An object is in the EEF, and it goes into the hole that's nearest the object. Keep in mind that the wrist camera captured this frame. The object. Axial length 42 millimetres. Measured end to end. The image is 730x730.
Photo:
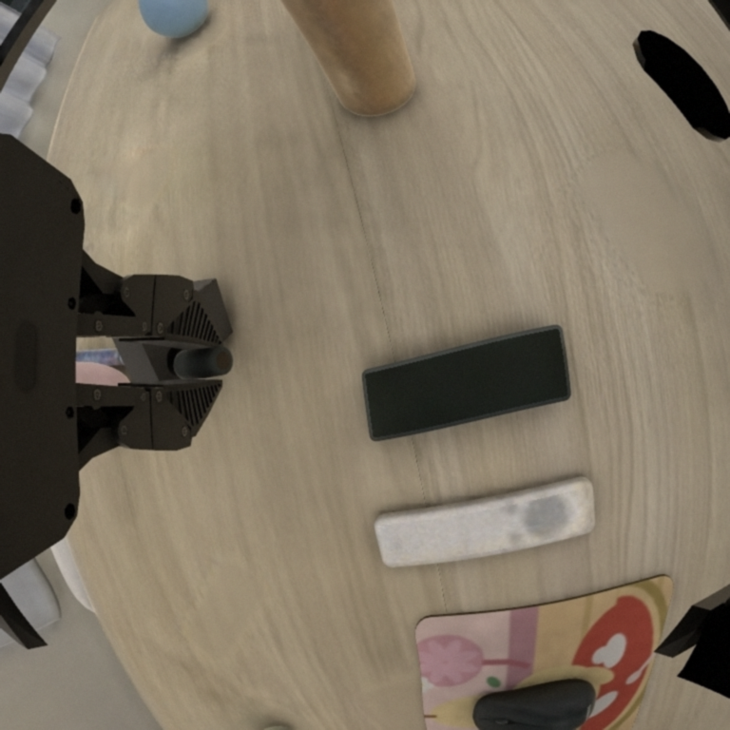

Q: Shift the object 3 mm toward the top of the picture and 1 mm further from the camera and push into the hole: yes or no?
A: No. Swing the object's tail end 14.8° further from the camera, pivoting on its leading end. Then make that move, and push it straight in.
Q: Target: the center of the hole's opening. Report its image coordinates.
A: (177, 360)
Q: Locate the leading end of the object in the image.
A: (184, 364)
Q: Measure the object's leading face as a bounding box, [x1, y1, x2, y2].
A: [172, 349, 196, 379]
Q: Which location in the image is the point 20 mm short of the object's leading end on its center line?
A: (202, 364)
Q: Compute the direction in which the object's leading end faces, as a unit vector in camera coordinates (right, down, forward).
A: [-0.86, 0.00, 0.51]
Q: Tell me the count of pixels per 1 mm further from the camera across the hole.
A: 1.1
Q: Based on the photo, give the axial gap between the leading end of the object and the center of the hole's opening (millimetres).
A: 7
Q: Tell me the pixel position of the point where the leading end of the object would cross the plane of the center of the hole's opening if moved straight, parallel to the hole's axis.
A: (176, 364)
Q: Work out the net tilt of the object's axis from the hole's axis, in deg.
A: 14.9
